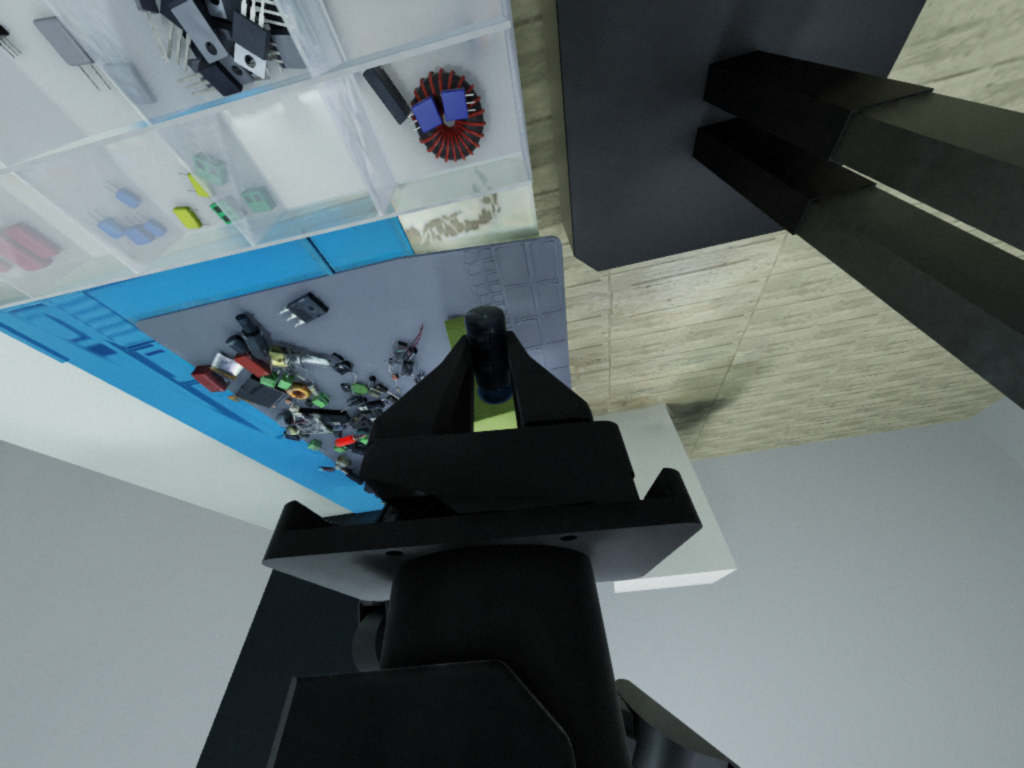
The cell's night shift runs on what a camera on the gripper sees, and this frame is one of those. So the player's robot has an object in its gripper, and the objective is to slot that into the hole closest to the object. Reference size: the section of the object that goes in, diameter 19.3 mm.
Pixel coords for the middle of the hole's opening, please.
(495, 389)

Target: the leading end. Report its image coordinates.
(493, 381)

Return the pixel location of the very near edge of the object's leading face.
(495, 392)

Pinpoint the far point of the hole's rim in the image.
(494, 376)

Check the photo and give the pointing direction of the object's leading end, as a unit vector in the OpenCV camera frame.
[0.08, 0.76, 0.64]

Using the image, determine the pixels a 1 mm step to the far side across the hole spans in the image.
1.3

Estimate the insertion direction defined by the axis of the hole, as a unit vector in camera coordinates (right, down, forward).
[0.05, 0.63, 0.78]

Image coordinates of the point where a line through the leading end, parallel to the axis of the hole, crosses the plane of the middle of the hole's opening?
(497, 403)

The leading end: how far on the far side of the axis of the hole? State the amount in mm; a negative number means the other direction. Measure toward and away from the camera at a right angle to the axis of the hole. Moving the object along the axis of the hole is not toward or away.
-10.7

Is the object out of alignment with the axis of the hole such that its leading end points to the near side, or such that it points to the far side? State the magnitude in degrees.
near side, 10.9°

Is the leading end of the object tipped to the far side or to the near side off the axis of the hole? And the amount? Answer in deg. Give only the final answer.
near side, 10.9°

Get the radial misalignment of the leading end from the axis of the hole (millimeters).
10.7 mm
